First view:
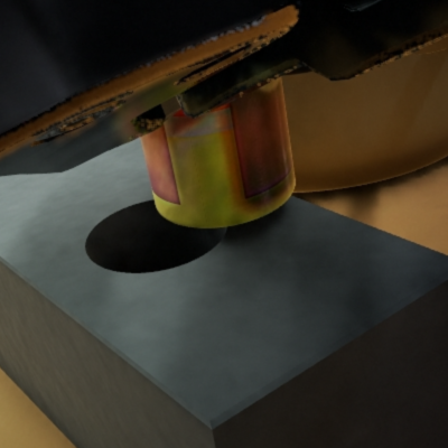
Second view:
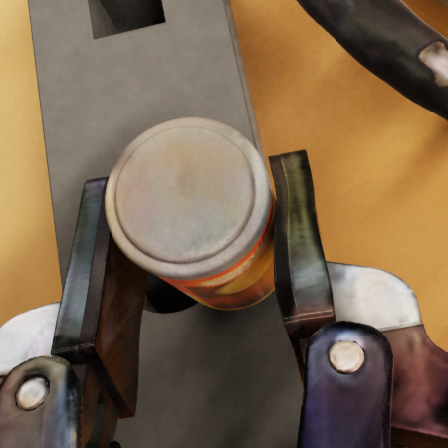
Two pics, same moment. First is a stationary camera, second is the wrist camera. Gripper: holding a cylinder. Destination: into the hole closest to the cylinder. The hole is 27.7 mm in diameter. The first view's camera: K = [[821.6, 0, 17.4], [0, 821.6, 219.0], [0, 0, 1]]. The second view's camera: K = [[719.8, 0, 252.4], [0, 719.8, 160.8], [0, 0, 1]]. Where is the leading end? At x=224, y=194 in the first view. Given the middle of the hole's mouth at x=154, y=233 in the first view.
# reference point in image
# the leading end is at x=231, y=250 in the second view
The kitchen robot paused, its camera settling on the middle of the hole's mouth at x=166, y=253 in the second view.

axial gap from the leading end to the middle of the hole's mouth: 3 mm
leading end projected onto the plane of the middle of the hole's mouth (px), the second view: x=232, y=252
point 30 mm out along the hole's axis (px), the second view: x=131, y=226
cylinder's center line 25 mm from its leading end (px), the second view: x=211, y=226
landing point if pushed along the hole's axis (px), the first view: x=226, y=205
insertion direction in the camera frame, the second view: [0.11, 0.29, 0.95]
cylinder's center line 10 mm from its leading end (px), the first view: x=216, y=149

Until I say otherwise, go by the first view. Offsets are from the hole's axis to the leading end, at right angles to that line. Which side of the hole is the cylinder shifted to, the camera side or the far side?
The far side, 6 mm.
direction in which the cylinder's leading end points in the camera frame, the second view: [0.12, 0.31, 0.94]
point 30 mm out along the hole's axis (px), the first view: x=124, y=89
